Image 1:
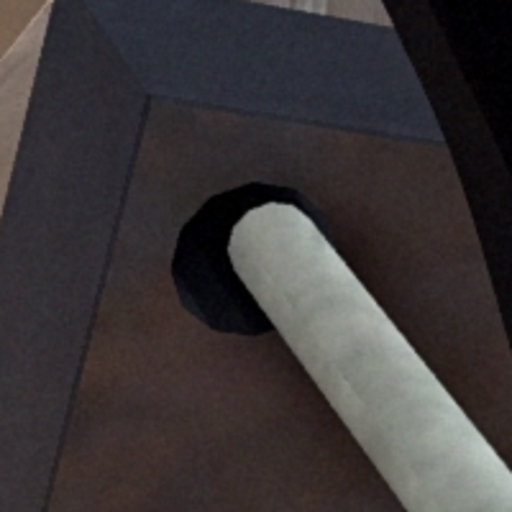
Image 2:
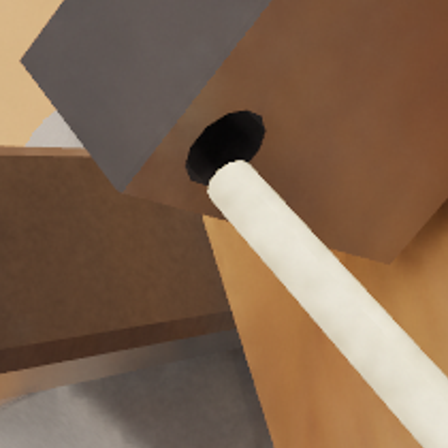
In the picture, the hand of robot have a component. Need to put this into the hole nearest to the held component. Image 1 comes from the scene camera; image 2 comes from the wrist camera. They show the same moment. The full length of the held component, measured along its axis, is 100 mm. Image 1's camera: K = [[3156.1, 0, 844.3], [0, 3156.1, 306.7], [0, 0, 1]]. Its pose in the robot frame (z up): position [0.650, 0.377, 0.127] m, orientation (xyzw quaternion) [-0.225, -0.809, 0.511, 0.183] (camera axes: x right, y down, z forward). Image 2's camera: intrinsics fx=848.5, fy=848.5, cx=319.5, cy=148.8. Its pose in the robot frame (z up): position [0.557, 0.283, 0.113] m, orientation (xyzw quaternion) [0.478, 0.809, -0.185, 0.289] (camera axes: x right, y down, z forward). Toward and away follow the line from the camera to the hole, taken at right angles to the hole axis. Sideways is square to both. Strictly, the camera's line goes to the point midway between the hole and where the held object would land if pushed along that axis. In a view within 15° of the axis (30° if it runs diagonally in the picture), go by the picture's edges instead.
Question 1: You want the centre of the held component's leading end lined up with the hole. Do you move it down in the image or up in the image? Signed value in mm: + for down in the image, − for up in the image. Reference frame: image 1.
3

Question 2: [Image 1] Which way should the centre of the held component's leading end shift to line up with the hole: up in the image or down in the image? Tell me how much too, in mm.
Down, 3 mm

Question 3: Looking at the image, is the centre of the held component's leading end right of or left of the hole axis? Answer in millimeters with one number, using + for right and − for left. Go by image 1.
0

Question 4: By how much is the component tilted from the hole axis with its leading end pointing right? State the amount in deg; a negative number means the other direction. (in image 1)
-1

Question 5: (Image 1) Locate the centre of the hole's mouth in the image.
(254, 260)

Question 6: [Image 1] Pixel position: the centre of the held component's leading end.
(271, 244)

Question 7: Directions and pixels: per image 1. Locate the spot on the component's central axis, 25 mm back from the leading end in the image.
(422, 442)

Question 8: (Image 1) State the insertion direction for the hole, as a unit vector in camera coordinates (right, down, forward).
[-0.42, -0.40, 0.82]

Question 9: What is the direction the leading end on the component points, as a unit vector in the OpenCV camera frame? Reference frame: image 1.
[-0.43, -0.39, 0.81]

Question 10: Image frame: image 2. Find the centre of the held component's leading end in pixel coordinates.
(229, 181)

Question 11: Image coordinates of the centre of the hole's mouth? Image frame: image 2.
(226, 148)

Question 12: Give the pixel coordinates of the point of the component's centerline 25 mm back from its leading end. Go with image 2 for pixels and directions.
(406, 379)

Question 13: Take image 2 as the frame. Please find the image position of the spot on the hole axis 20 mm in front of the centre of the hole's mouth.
(352, 288)

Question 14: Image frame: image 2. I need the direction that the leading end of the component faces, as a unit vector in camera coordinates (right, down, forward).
[-0.60, -0.59, 0.54]

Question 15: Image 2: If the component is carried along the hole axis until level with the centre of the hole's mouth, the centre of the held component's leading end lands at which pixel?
(202, 149)

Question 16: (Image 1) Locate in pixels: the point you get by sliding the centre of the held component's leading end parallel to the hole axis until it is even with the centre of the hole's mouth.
(248, 210)

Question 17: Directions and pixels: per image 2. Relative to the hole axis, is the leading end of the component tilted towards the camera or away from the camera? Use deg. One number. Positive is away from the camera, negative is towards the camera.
1
